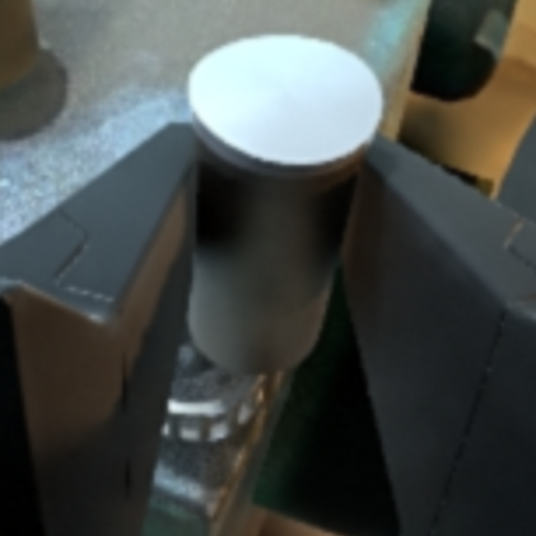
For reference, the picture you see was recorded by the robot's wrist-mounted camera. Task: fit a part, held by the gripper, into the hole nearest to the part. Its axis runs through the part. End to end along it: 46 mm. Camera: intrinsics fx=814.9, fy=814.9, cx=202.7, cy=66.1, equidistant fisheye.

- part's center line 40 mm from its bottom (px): x=281, y=128

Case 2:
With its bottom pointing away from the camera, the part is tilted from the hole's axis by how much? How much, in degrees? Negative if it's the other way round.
-4

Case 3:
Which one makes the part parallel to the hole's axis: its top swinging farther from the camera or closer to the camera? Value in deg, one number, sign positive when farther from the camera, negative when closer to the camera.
-4
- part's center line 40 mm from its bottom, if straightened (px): x=274, y=147
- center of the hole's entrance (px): x=193, y=347
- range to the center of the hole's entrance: 13.6 cm
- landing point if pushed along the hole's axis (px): x=250, y=356

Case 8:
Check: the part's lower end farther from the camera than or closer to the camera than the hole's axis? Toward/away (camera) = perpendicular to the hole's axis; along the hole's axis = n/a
closer
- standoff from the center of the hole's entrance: 12 mm
